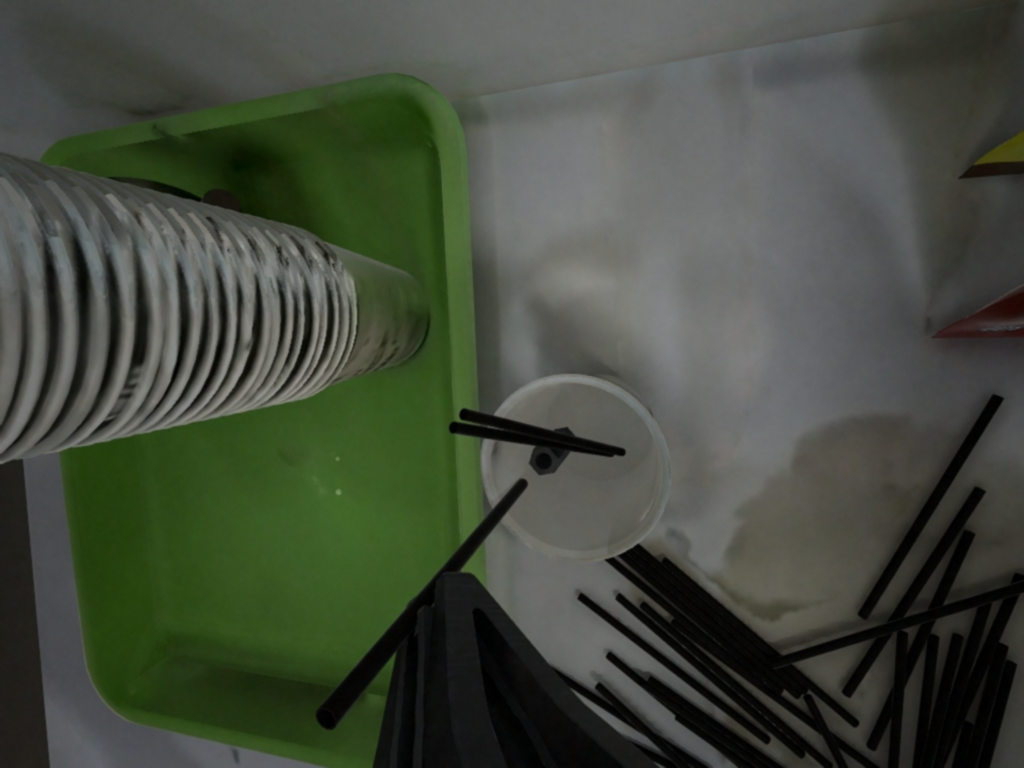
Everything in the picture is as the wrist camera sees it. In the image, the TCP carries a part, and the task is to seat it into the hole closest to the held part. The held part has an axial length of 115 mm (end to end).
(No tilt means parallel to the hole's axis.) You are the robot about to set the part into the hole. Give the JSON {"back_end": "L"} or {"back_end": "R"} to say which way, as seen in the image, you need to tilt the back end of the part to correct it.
{"back_end": "R"}
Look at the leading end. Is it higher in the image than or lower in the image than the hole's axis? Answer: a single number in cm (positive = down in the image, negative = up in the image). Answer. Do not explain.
-0.01
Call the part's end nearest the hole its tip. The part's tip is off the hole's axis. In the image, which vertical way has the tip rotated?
Up
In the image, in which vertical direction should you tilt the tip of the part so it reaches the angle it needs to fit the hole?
Down
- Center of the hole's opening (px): (543, 461)
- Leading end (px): (522, 483)
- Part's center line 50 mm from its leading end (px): (472, 544)
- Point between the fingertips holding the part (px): (441, 593)
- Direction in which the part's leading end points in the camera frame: [0.31, -0.17, 0.94]
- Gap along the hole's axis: 3.51 cm
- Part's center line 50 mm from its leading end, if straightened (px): (476, 533)
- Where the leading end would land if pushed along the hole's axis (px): (543, 460)
